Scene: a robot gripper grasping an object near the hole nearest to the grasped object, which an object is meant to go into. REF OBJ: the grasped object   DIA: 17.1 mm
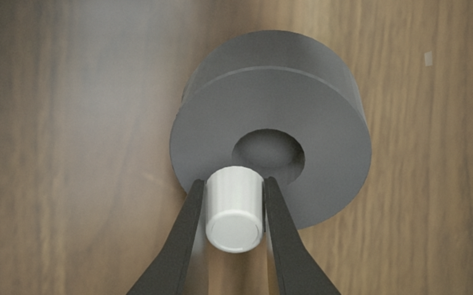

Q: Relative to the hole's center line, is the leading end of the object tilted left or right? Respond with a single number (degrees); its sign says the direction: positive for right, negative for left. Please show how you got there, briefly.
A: Leading end at [235, 189]
10 mm back along its center line: [235, 214]
If it were straight, that would be at [232, 213]
The difference has a component of 3.4 px right
At about 3.83 px/mm, that's 3.4 / 3.83 = 0.9 mm
Its back end leans asin(0.9 / 10) = 5° that way, so its leading end points left
Answer: -5
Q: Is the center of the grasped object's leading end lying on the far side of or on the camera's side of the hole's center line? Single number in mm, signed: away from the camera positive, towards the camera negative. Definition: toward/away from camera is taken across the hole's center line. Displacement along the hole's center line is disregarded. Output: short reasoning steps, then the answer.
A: Leading end at [235, 189], hole at [268, 160]
Gap along the axis ≈ 2.0 mm
Pushed straight in, it lands at [236, 185]
Its miss has a component of 29.1 px away from the camera
Scale that way ≈ 2.89 px/mm
Offset = 29.1 / 2.89 = 10.1 mm
Answer: 10.1
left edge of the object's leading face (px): [205, 187]
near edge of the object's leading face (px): [238, 164]
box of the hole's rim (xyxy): [231, 128, 305, 188]
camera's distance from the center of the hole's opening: 12.8 cm
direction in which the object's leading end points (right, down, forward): [0.01, -0.56, 0.83]
